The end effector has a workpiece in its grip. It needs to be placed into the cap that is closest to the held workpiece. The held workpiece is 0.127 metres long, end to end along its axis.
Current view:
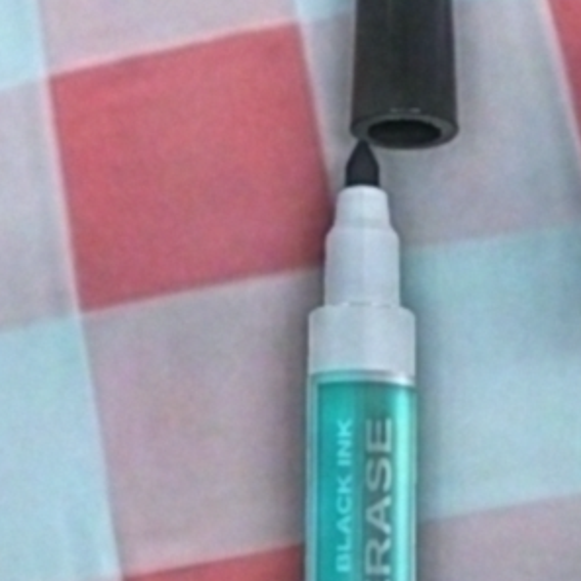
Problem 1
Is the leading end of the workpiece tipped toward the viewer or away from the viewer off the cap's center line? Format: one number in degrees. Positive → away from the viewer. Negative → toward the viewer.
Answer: 1

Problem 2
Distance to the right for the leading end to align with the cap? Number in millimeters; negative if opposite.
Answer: 6.1

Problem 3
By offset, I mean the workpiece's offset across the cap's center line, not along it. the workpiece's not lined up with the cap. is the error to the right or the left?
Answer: to the left

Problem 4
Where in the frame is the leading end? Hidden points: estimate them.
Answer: [362, 140]

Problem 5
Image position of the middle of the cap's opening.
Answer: [404, 132]

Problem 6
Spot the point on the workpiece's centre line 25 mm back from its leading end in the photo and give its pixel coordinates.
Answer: [362, 304]

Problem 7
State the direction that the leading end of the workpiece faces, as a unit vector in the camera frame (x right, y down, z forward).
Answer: [0.01, -1.00, -0.03]

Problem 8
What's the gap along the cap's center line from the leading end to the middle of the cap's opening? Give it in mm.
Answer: 1.4 mm

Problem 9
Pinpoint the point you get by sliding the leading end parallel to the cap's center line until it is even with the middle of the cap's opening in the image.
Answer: [362, 132]
